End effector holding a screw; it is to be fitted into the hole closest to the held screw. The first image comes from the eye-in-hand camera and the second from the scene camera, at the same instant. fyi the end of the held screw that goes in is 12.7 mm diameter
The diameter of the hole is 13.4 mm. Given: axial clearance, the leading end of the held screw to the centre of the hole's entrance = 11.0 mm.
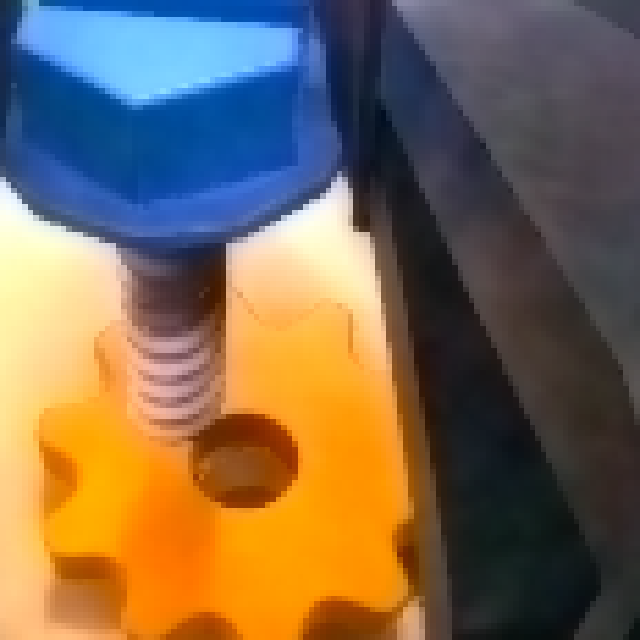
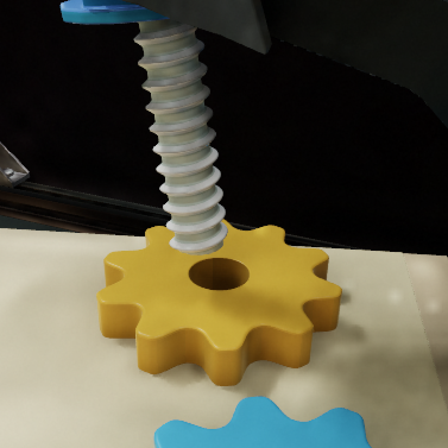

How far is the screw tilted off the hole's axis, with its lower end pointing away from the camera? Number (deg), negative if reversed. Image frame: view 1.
-8
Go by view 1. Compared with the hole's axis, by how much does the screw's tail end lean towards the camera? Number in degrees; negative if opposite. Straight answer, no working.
-8
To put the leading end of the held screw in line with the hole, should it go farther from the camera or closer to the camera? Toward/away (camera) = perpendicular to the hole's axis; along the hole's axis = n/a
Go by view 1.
closer
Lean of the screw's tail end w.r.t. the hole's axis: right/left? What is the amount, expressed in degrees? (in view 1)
0°
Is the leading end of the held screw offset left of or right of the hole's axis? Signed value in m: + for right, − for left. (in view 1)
-0.0083
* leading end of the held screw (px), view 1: [176, 407]
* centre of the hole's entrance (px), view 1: [244, 460]
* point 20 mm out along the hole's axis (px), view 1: [249, 383]
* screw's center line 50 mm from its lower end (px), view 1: [167, 81]
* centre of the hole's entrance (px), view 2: [219, 273]
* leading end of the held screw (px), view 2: [196, 246]
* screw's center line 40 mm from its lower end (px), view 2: [166, 44]
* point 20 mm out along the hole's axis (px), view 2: [220, 191]
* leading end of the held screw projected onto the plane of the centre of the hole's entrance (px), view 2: [197, 290]
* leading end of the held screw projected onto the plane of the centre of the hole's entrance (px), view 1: [177, 447]
